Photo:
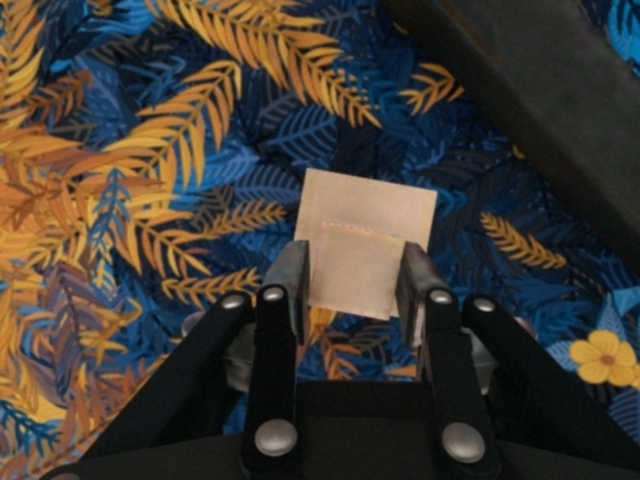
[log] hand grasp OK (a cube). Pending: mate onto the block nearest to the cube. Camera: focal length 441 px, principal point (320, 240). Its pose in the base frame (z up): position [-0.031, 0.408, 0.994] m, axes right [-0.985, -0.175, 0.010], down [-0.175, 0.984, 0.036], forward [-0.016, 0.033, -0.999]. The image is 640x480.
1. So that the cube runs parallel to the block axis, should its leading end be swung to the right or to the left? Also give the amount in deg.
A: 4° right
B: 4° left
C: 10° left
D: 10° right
B
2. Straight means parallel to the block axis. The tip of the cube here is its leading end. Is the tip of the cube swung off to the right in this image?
Yes.
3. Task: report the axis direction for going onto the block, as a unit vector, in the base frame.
[0.00, 0.00, -1.00]
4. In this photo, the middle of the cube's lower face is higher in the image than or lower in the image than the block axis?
lower
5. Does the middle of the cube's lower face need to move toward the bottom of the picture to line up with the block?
no
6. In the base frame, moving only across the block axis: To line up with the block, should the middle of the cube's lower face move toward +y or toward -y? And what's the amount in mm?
6 mm -y
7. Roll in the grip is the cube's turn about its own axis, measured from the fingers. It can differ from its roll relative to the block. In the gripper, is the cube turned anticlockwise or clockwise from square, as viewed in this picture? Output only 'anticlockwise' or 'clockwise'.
clockwise
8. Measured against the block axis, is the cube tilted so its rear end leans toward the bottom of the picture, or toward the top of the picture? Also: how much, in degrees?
4° down
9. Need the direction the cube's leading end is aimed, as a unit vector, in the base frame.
[-0.05, -0.08, -1.00]
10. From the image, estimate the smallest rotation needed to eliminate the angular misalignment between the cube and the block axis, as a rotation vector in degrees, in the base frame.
[5, -3, 0]
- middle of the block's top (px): (360, 244)
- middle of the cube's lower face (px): (354, 259)
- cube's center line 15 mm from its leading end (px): (354, 265)
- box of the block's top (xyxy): [283, 167, 438, 320]
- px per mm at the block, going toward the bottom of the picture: 2.2
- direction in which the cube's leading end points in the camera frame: [0.06, -0.11, 0.99]
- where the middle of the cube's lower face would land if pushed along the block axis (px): (351, 257)
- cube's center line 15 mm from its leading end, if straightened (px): (357, 262)
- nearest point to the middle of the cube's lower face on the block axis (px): (364, 245)
